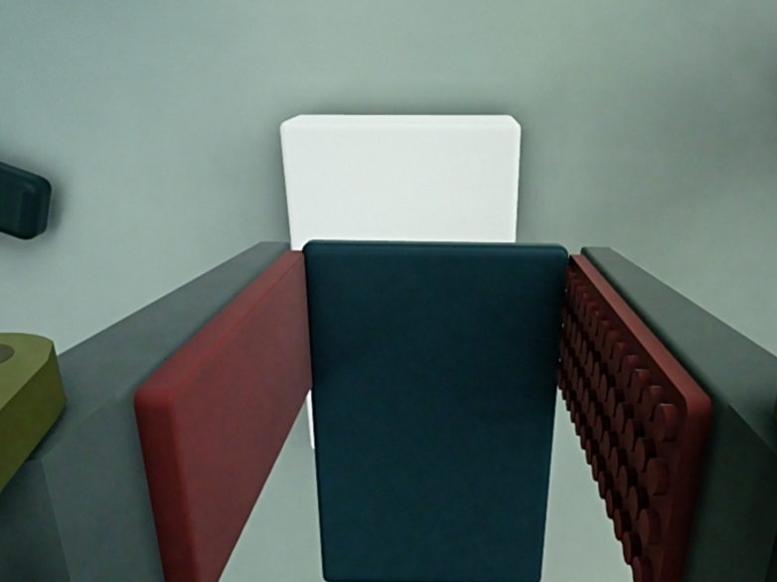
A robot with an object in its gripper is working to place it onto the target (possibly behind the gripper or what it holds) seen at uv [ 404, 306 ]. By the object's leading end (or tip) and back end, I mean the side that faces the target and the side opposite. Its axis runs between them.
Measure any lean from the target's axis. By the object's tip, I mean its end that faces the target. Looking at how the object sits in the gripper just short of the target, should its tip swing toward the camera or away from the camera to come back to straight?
Its tip should swing 4° toward the camera.

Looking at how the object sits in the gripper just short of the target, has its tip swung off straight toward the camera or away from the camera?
Its tip has swung 4° away from the camera.

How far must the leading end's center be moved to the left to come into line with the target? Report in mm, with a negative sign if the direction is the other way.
9.3

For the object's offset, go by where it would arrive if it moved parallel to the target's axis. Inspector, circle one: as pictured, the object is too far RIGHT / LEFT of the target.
Right

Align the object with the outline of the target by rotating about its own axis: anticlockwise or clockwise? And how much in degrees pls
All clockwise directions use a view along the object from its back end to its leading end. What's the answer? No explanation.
1° anticlockwise

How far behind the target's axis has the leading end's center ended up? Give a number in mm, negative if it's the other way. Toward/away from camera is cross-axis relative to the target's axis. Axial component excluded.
-14.2
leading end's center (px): (433, 421)
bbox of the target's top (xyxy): [278, 123, 520, 452]
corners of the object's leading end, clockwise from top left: (305, 237), (565, 241), (538, 571), (326, 568)
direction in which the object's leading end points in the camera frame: [0.00, -0.38, 0.93]
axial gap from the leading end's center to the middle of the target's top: 94.6 mm
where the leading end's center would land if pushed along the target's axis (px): (440, 264)
